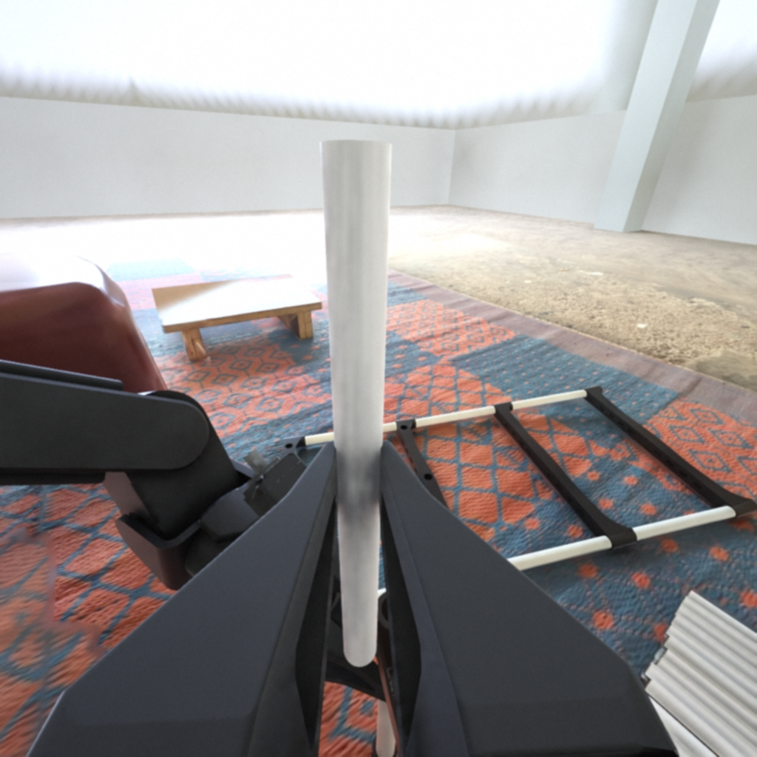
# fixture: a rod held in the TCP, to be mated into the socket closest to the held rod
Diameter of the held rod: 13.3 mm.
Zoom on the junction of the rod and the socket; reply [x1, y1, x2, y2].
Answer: [260, 487, 530, 757]
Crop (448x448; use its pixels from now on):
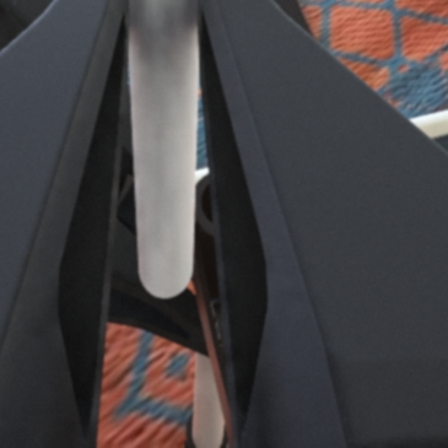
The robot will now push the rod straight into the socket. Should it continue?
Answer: No. Shift the rod 15.1 mm right and 22.5 mm away from the camera. Then slide it straight in.
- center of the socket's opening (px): (224, 202)
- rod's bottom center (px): (165, 266)
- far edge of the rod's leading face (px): (167, 238)
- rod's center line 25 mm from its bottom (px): (165, 208)
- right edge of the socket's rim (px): (247, 203)
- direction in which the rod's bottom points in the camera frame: [-0.02, 0.88, 0.47]
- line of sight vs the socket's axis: 28 deg
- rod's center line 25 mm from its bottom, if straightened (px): (164, 211)
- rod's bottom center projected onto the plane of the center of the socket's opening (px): (166, 290)
